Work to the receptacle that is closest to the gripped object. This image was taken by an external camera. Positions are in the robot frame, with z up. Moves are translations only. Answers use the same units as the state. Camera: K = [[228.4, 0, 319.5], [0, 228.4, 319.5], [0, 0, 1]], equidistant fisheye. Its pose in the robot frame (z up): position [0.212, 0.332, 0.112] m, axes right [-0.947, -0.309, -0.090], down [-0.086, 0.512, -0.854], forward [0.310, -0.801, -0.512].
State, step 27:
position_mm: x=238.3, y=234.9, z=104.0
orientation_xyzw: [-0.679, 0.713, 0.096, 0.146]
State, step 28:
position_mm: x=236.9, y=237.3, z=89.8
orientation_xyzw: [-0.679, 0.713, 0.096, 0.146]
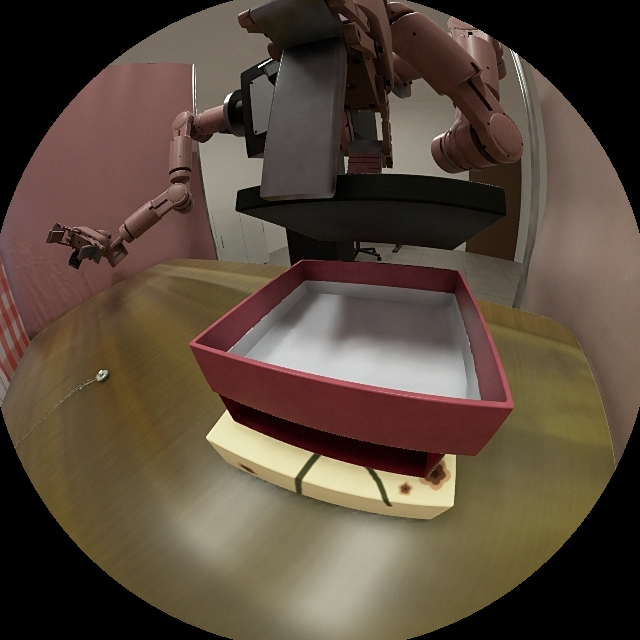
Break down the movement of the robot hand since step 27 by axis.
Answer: x=-1.4, y=2.4, z=-14.2

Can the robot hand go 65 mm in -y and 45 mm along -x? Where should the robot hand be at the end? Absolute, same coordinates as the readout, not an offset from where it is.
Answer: x=191.9, y=172.3, z=89.8
